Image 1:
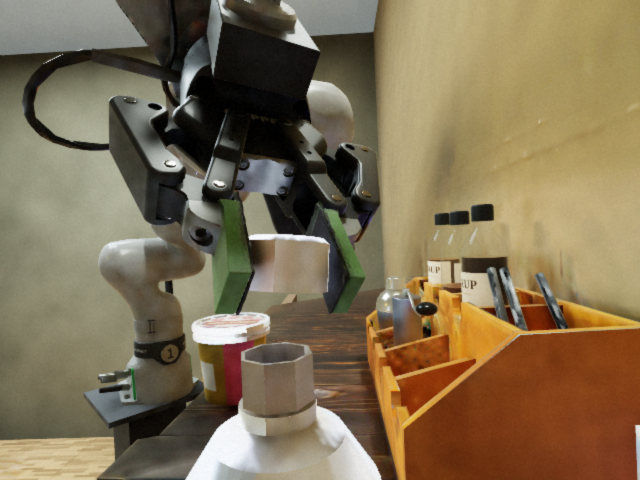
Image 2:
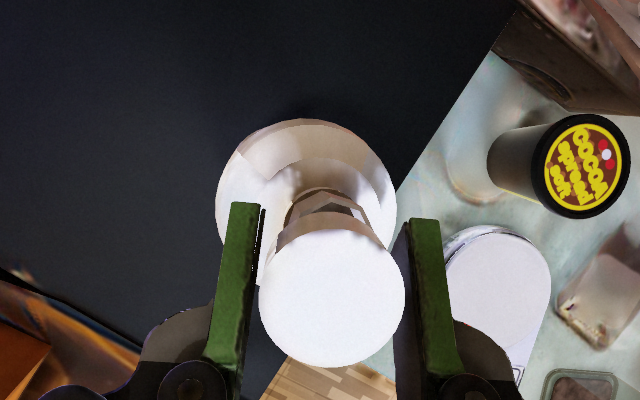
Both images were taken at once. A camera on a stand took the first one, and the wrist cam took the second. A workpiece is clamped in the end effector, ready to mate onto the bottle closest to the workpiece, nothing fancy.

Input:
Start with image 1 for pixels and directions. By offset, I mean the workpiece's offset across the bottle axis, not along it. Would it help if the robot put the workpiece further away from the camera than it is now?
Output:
No
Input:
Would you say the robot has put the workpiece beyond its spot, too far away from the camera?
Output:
Yes
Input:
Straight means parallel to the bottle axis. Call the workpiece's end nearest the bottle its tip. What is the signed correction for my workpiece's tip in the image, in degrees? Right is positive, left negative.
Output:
5°
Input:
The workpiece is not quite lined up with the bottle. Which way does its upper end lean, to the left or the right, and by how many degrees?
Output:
To the right, 5°
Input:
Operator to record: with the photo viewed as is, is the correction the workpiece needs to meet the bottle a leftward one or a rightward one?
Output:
Leftward
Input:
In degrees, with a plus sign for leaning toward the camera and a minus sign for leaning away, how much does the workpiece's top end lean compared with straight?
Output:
-5°
